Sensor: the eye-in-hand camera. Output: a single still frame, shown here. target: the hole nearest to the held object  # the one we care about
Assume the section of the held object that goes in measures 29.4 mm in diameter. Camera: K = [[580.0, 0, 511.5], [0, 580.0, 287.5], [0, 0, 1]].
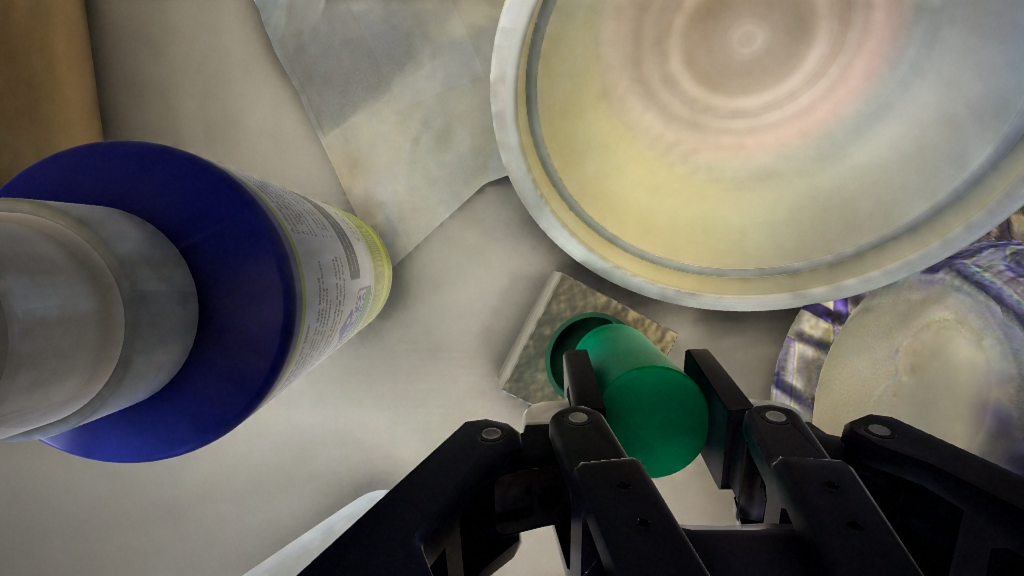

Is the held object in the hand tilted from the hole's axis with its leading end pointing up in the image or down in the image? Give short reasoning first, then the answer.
Leading end at (613,364)
50 mm back along its center line: (644,411)
If it were straight, that would be at (663,399)
The difference has a component of 11.3 px down in the image
At about 3.7 px/mm, that's 11.3 / 3.7 = 3.1 mm
Its back end leans asin(3.1 / 50) = 4° that way, so its leading end points up in the image
Final answer: Up

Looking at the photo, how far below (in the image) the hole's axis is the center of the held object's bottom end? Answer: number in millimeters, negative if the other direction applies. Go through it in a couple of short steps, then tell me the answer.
Leading end at (613,364), hole at (593,360)
Gap along the axis ≈ 5.3 mm
Pushed straight in, it lands at (609,361)
Its miss has a component of 1.6 px down in the image
Scale that way ≈ 2.75 px/mm
Offset = 1.6 / 2.75 = 0.6 mm
Final answer: 0.6

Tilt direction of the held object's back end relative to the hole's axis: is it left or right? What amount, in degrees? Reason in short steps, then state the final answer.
Leading end at (613,364)
50 mm back along its center line: (644,411)
If it were straight, that would be at (663,399)
The difference has a component of 17.6 px left
At about 3.66 px/mm, that's 17.6 / 3.66 = 4.8 mm
Its back end leans asin(4.8 / 50) = 6° that way, so its leading end points right
Final answer: Left, 6°

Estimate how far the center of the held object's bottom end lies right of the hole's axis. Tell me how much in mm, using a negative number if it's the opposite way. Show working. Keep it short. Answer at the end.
Leading end at (613,364), hole at (593,360)
Gap along the axis ≈ 5.3 mm
Pushed straight in, it lands at (609,361)
Its miss has a component of 16.7 px right
Scale that way ≈ 2.72 px/mm
Offset = 16.7 / 2.72 = 6.1 mm
Final answer: 6.1
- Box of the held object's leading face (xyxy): [572, 323, 655, 404]
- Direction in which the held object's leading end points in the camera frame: [0.01, -0.12, 0.99]
